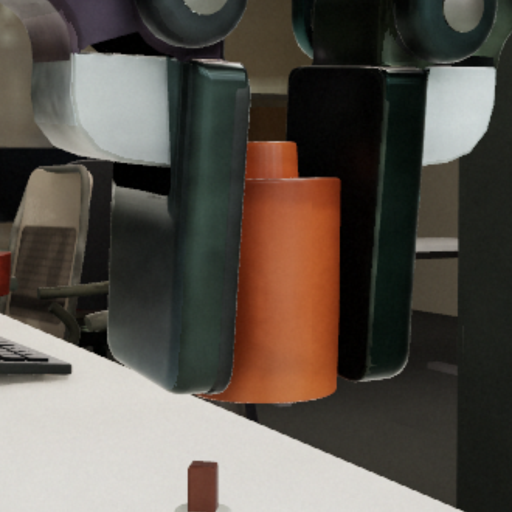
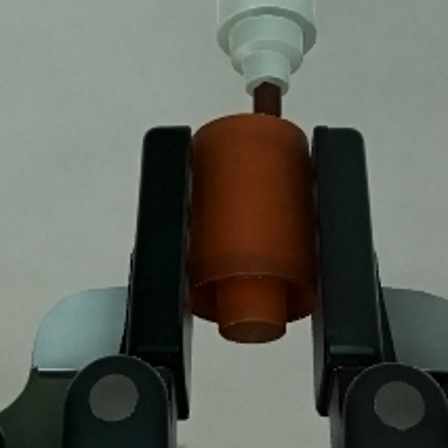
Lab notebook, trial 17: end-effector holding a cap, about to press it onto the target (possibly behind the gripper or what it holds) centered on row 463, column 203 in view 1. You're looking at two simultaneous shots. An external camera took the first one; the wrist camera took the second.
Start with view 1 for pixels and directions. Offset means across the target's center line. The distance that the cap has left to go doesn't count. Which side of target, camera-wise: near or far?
Near.
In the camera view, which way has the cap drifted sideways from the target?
To the right
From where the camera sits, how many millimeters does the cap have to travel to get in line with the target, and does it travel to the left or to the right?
7 mm, to the left
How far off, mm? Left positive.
-7 mm
